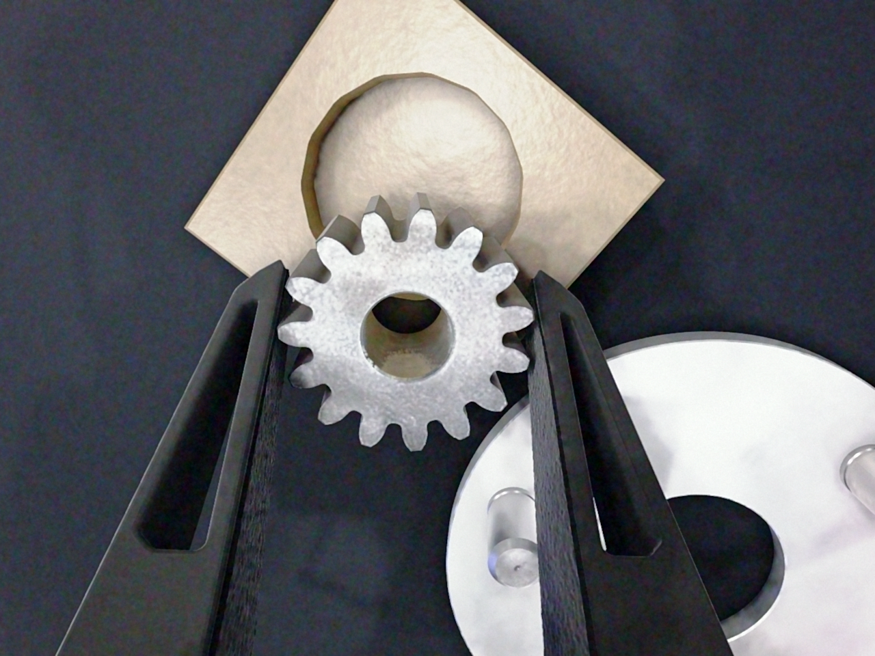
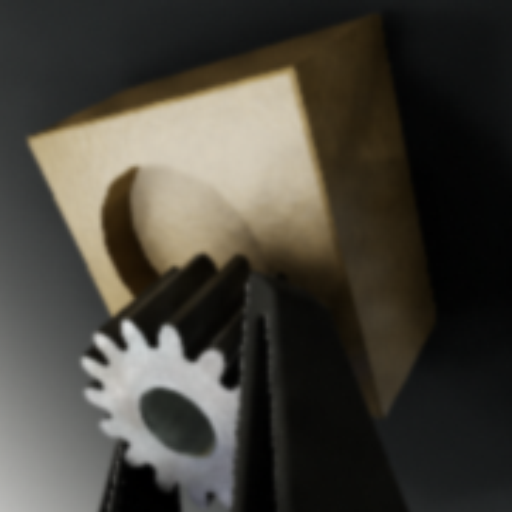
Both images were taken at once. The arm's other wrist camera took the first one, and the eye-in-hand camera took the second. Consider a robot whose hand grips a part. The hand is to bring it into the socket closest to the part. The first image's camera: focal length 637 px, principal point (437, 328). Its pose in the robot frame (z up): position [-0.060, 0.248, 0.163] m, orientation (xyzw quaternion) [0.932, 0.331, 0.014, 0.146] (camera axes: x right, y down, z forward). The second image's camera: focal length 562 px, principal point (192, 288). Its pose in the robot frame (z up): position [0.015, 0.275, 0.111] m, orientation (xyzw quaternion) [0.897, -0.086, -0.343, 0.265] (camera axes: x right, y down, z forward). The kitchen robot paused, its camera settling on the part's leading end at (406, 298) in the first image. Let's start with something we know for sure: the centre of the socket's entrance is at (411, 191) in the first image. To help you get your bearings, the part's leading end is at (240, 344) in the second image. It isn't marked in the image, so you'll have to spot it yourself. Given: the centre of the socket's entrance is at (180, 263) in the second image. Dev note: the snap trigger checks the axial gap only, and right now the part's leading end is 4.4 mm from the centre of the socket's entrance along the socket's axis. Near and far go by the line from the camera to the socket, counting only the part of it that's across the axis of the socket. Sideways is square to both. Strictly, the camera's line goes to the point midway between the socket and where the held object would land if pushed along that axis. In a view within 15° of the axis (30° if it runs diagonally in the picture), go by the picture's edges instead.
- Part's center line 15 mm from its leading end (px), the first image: (406, 319)
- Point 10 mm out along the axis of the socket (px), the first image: (405, 195)
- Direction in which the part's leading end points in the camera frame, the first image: [-0.05, -0.30, 0.95]
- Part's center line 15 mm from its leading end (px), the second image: (204, 388)
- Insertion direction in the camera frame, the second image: [0.57, -0.53, 0.62]
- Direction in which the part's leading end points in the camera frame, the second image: [0.51, -0.48, 0.72]
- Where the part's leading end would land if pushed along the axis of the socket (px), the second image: (251, 331)
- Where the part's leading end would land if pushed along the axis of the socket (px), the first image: (408, 293)

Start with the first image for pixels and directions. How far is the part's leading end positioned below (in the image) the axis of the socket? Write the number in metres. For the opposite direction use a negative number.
0.0208

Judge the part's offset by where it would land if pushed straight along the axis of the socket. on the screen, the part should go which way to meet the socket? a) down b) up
b

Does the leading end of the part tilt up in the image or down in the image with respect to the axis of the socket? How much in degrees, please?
1.1 degrees up

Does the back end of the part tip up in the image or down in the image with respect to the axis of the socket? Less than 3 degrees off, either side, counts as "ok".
ok

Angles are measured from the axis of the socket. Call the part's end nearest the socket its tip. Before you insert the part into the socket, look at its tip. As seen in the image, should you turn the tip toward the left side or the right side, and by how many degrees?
The right side, 7.1 degrees

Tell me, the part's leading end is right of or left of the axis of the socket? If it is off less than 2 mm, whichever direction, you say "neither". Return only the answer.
neither

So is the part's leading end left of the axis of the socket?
Yes
